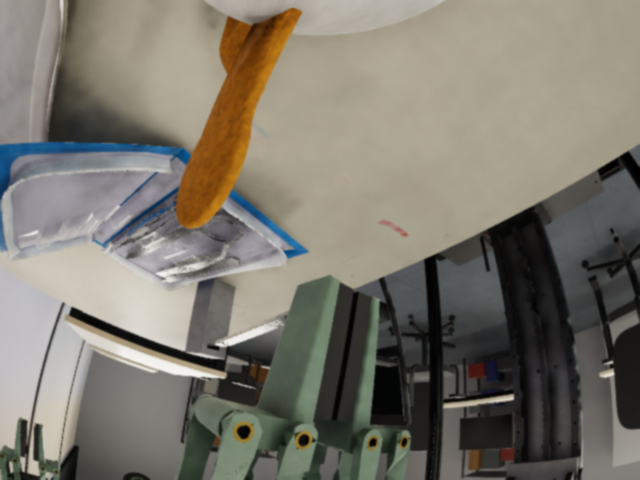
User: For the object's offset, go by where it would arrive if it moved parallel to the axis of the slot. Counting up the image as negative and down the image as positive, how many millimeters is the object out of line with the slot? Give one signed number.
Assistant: -1.6 mm
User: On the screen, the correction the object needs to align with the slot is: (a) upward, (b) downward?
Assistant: (b) downward
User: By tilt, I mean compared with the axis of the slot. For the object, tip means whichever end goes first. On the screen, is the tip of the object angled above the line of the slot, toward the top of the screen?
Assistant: No
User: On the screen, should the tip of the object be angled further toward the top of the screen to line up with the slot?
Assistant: Yes
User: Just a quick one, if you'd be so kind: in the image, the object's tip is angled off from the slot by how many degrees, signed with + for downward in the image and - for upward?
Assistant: +9°
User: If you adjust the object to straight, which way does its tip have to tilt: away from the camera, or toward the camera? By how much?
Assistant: Toward the camera, 14 degrees
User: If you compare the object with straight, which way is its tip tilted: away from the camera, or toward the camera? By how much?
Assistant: Away from the camera, 14 degrees
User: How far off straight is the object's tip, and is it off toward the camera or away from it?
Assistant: 14°, away from the camera
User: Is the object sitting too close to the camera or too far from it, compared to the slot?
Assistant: Too close
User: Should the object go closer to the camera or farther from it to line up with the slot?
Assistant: Farther
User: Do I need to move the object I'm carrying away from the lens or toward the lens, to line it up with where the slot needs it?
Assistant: I need to move it away from the lens.
